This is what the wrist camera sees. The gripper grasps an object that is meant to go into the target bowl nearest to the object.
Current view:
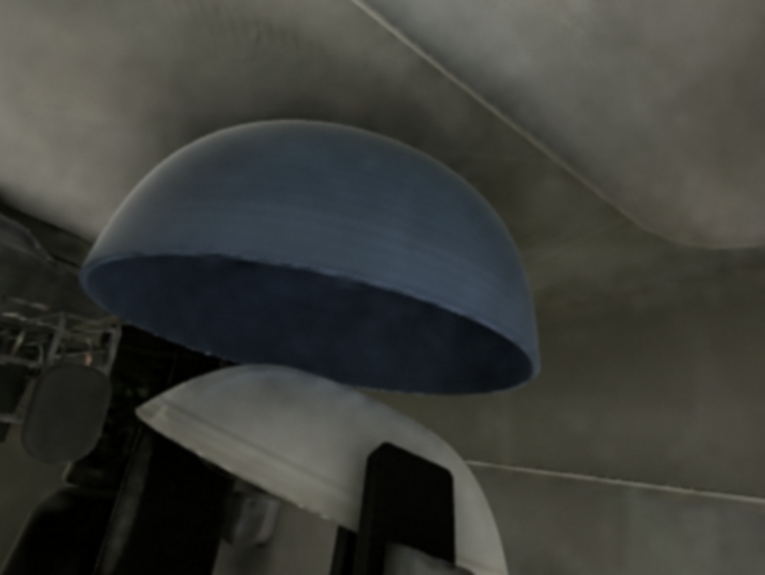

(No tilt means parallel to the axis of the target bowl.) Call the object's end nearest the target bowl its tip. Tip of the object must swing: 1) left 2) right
1
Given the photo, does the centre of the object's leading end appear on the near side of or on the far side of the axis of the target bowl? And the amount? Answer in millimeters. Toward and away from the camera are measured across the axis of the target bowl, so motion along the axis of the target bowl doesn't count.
Can't tell exactly from this view: probably between 11.0 mm to the near side and 2.0 mm to the far side. A closer look or another angle would help.
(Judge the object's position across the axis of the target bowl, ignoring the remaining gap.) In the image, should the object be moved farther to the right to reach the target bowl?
No
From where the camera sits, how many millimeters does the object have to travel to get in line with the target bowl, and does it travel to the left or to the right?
20.1 mm, to the left
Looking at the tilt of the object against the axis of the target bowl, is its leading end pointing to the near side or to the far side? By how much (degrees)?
far side, 1 degree
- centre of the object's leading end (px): x=360, y=406
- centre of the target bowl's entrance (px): x=319, y=351
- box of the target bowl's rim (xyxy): [86, 256, 532, 394]
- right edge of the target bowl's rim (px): x=512, y=387
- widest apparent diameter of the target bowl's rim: 454 px
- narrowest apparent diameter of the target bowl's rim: 105 px
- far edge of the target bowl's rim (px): x=321, y=381
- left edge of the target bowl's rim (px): x=113, y=312
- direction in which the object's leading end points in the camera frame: [0.40, -0.86, 0.31]
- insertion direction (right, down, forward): [0.16, -0.95, 0.27]
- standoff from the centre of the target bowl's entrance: 19.7 mm
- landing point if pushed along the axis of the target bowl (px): x=369, y=358
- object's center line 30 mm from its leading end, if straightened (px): x=346, y=487
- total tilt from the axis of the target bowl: 15 degrees
